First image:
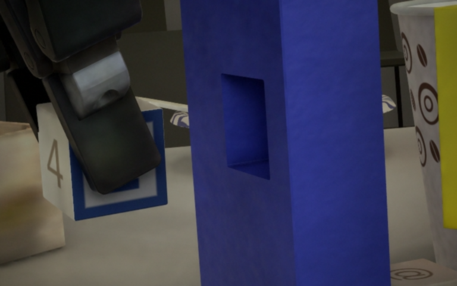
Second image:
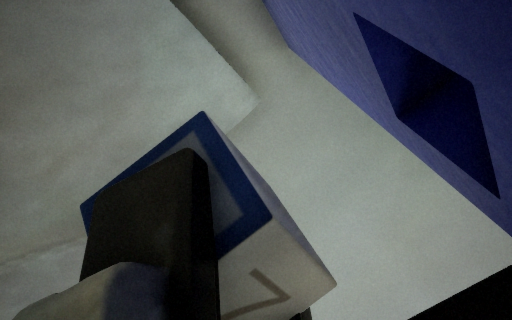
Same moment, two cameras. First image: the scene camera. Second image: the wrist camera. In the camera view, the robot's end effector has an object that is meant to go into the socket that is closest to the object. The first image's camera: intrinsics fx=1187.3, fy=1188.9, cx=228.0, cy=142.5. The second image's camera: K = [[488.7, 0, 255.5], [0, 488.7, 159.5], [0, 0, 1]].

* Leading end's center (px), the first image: (146, 146)
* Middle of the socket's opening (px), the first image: (244, 125)
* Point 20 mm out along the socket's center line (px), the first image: (187, 133)
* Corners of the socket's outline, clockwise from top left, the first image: (220, 73), (263, 79), (270, 180), (227, 166)
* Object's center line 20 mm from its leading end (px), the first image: (85, 156)
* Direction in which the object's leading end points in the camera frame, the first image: [0.89, -0.14, 0.42]
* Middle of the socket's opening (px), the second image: (425, 104)
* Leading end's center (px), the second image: (271, 197)
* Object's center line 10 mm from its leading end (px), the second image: (229, 229)
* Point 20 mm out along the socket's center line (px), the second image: (339, 170)
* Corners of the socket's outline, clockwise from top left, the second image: (351, 10), (472, 82), (501, 200), (396, 117)
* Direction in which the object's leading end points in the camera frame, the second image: [0.79, -0.61, -0.04]
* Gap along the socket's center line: 33.1 mm
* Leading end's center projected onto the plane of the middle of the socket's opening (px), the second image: (412, 90)
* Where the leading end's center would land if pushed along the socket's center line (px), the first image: (242, 133)
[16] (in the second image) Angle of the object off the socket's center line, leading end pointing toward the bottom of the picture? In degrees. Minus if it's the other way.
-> 0
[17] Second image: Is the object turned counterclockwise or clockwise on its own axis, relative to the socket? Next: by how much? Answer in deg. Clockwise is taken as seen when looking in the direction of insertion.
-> 5° clockwise
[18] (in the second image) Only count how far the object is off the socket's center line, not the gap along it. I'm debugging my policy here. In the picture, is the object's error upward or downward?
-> Upward
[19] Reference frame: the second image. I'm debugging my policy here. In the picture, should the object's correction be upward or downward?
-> Downward
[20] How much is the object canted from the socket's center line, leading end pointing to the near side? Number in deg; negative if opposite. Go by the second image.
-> 1
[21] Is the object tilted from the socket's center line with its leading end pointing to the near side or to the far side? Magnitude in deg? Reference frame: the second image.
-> 1° to the near side
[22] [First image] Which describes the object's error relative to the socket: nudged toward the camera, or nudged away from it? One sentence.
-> It's nudged away from the camera.
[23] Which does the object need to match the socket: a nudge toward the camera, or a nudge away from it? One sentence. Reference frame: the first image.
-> It needs a nudge toward the camera.
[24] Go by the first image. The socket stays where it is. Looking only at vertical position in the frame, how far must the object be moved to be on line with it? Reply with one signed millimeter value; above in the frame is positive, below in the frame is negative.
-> +2.5 mm
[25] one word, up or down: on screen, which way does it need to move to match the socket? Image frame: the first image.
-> up
